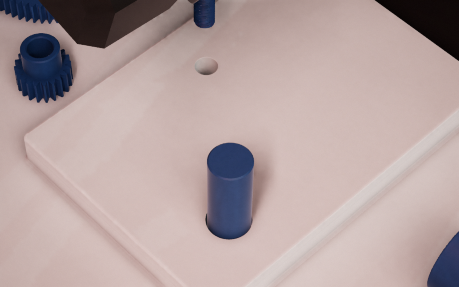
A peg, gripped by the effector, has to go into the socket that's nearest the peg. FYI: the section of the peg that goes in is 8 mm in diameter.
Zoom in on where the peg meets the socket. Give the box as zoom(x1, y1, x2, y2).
zoom(160, 0, 280, 120)
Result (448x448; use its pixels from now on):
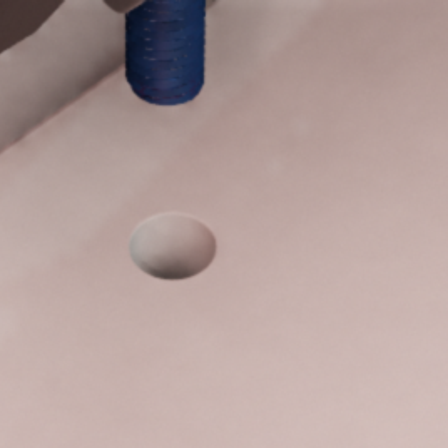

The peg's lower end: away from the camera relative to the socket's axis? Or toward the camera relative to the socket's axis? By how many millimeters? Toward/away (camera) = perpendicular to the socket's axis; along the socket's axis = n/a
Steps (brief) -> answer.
Bottom at (164, 79), socket at (172, 245)
Gap along the axis ≈ 24.1 mm
Pushed straight in, it lands at (165, 233)
Its miss has a component of 12.6 px away from the camera
Scale that way ≈ 7.21 px/mm
Offset = 12.6 / 7.21 = 1.7 mm
Answer: Away, 1.7 mm

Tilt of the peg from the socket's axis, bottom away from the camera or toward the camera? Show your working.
If it were straight, the peg would be seen about 42° from end-on
It's seen about 48° from end-on
Its upper end leans 48 - 42 = 6° away from the camera, so its bottom points toward the camera
Answer: Toward

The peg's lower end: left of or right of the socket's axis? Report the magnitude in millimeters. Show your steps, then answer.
Bottom at (164, 79), socket at (172, 245)
Gap along the axis ≈ 24.1 mm
Pushed straight in, it lands at (165, 233)
Its miss has a component of 6.8 px left
Scale that way ≈ 9.45 px/mm
Offset = 6.8 / 9.45 = 0.7 mm
Answer: Left, 0.7 mm
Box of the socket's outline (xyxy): [130, 213, 214, 278]
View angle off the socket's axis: 40 deg
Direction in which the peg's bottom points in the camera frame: [-0.02, 0.68, 0.73]
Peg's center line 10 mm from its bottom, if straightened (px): (164, 12)
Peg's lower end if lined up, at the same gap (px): (172, 92)
